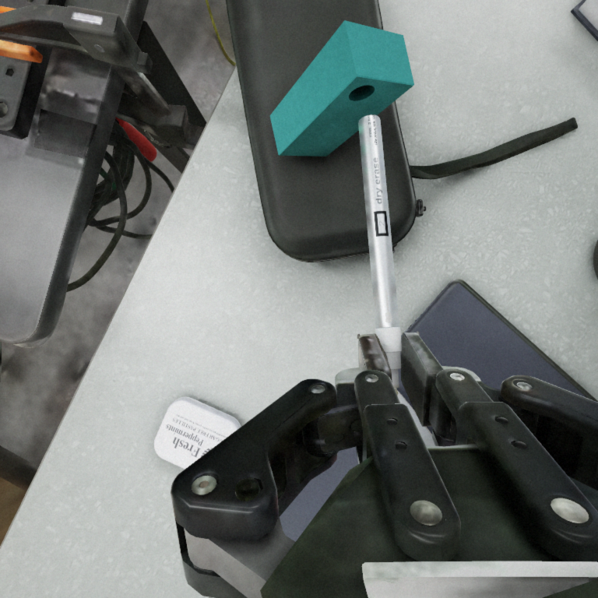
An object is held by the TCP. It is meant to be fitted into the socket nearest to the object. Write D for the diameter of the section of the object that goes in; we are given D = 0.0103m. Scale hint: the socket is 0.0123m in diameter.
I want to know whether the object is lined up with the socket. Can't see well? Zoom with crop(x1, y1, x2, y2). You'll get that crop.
crop(300, 50, 450, 200)
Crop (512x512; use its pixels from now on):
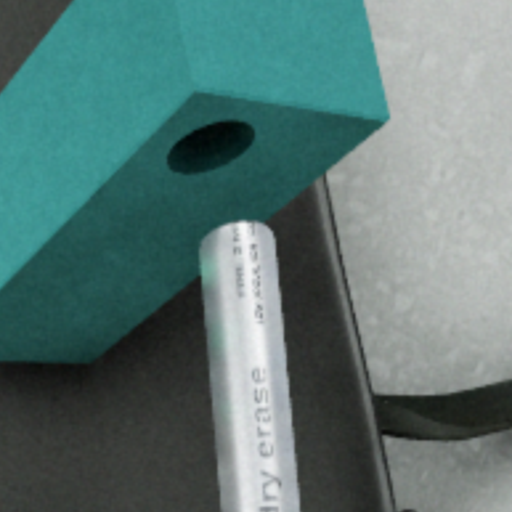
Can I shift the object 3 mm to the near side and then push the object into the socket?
No. Tilt the object's rear end 7 deg right and 8 deg to the far side, pivoting on its leading end. Then make that move, and slide it straight in.
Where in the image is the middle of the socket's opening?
[210, 148]
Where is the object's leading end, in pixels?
[236, 239]
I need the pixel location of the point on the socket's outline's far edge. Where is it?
[215, 169]
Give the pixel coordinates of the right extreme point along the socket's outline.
[255, 131]
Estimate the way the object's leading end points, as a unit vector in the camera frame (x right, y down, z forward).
[-0.06, -0.99, 0.12]
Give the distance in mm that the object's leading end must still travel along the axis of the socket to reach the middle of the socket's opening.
12 mm
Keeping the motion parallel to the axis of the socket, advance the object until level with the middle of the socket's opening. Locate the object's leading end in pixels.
[217, 155]
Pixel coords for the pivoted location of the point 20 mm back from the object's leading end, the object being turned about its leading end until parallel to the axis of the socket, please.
[267, 379]
